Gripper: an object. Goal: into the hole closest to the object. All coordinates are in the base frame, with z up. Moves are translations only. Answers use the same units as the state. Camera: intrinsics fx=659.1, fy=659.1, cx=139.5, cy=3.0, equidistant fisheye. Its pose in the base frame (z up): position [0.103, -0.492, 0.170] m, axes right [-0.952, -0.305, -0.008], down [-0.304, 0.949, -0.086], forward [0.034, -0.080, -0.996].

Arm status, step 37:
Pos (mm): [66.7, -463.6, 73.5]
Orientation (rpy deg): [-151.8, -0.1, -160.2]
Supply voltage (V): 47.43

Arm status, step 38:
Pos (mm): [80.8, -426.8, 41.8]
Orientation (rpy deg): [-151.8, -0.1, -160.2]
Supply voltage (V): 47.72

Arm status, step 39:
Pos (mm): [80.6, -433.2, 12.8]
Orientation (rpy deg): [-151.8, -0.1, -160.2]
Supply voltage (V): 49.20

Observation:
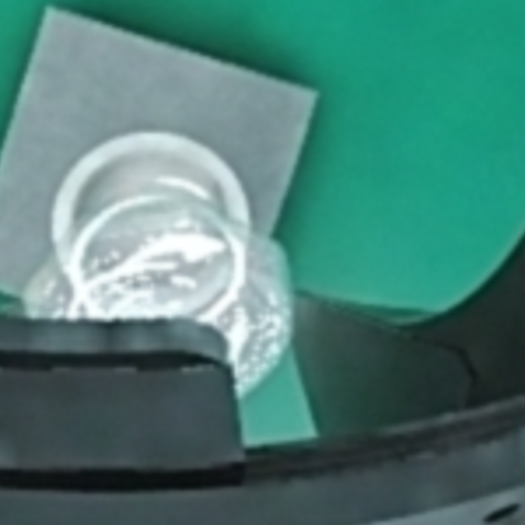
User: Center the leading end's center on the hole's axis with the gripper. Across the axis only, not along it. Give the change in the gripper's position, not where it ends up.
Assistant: [1.9, -1.6, 0.0]

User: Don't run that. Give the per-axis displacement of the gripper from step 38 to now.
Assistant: [-0.2, -6.4, -29.0]

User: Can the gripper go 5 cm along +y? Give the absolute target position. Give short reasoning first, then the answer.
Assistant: Now at [80.6, -433.2, 12.8]
Move by [0.0, 50.0, 0.0]
x: 80.6 + 0.0 = 80.6
y: -433.2 + 50.0 = -383.2
z: 12.8 + 0.0 = 12.8
Answer: [80.6, -383.2, 12.8]
